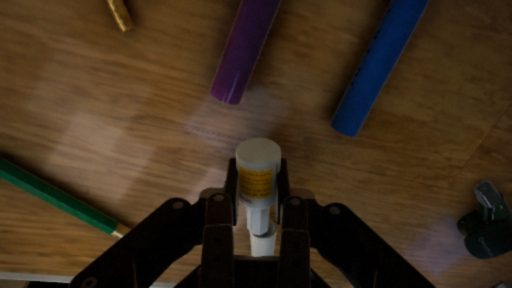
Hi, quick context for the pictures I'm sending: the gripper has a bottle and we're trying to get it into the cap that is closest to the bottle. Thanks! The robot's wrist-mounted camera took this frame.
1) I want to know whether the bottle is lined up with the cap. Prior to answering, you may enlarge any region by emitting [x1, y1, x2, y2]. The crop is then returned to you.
[190, 150, 310, 270]
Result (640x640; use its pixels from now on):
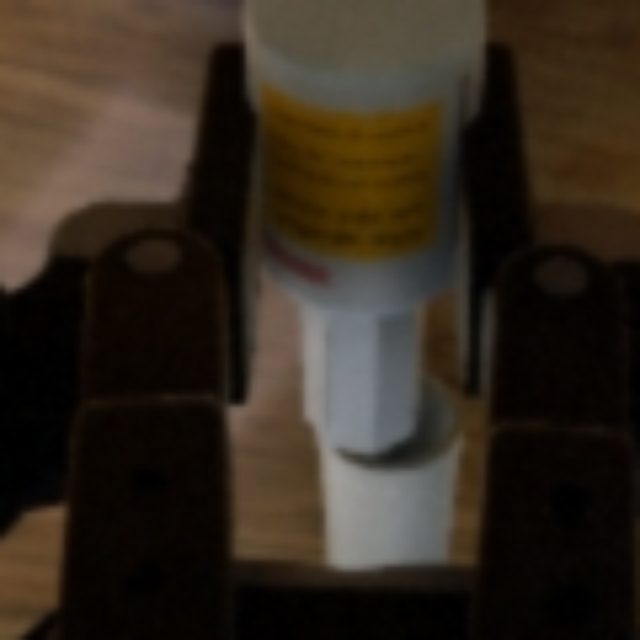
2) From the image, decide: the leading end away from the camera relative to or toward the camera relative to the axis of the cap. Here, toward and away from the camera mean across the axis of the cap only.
toward
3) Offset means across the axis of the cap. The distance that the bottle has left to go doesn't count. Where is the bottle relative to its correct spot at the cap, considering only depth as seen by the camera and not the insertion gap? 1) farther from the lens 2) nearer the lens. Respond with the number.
2
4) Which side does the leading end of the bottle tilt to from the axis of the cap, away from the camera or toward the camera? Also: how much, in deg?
away, 5°
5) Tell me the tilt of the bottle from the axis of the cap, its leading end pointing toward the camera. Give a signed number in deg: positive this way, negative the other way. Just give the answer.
-5
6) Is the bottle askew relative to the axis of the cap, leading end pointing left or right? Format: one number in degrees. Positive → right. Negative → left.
0
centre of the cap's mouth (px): (390, 415)
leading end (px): (363, 407)
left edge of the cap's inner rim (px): (328, 414)
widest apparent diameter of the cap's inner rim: 123 px
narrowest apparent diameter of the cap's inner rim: 90 px
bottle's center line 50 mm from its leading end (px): (364, 105)
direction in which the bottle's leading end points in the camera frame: [0.00, 0.81, 0.58]
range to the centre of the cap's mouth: 23.1 cm
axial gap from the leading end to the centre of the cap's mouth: 8.5 mm
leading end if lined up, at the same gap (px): (390, 368)
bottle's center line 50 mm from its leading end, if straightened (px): (365, 83)
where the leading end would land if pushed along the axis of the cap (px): (362, 455)
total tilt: 5°
